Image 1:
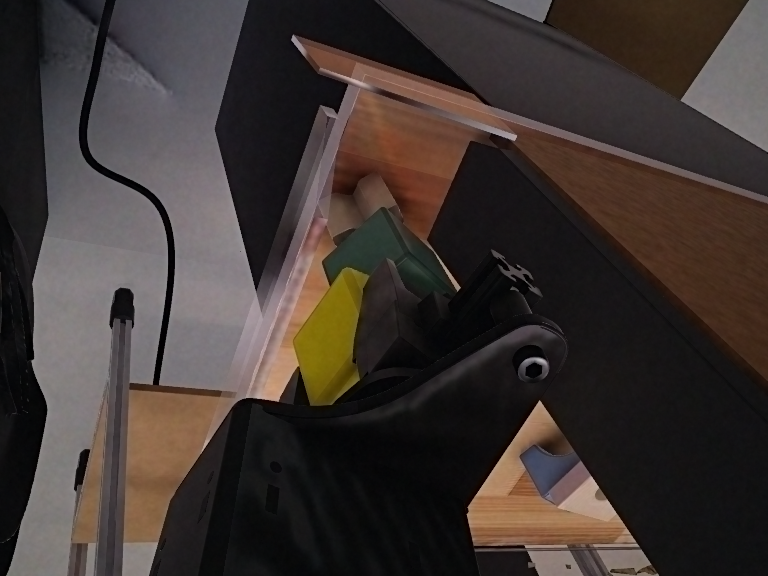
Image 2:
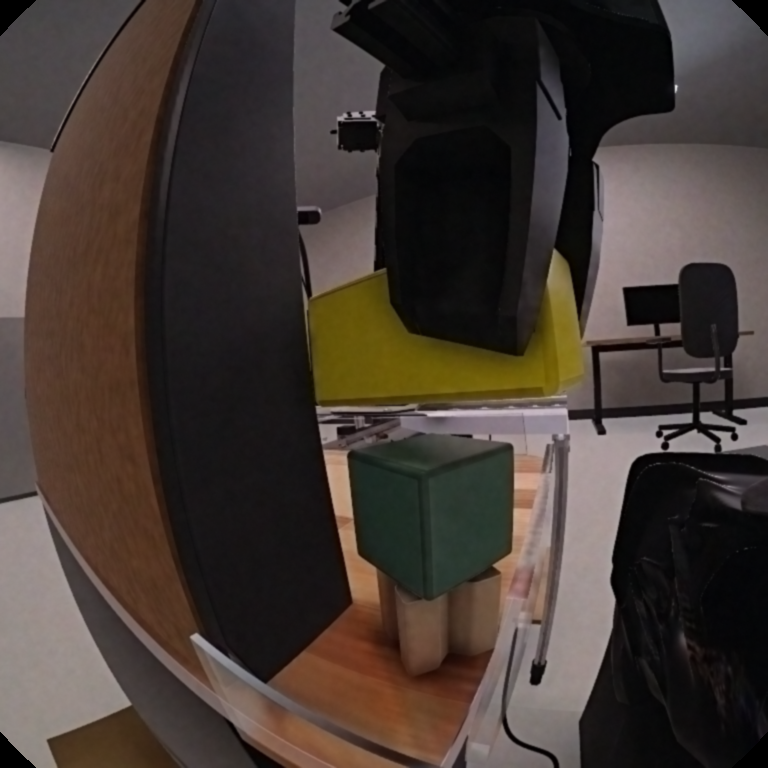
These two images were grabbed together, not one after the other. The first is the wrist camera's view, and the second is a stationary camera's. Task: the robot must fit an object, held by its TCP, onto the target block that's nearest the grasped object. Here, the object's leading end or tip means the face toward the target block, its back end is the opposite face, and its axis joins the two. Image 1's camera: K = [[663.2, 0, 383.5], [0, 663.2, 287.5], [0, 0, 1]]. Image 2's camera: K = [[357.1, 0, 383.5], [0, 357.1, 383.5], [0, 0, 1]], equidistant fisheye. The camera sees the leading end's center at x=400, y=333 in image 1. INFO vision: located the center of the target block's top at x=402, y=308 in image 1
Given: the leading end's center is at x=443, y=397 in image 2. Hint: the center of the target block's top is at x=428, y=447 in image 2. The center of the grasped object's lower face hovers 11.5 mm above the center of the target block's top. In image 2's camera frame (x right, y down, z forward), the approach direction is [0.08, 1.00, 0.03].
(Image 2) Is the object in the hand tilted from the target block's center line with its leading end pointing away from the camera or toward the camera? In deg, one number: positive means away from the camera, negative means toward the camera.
-1
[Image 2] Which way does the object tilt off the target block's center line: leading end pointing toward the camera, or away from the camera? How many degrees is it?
Toward, 1 degree
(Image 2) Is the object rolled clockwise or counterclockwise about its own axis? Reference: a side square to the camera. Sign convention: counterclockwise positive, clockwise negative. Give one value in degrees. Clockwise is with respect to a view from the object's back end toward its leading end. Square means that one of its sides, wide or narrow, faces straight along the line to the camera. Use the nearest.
-32
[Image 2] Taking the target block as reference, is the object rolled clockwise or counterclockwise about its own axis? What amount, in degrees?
Counterclockwise, 14 degrees
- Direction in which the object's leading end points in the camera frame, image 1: [-0.29, -0.59, 0.75]
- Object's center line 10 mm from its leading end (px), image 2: x=439, y=354
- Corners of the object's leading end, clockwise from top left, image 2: x=314, y=408, x=386, y=396, x=585, y=383, x=557, y=398
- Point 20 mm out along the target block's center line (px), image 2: x=422, y=362
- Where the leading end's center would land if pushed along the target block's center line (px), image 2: x=446, y=446
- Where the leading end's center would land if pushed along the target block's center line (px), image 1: x=389, y=309
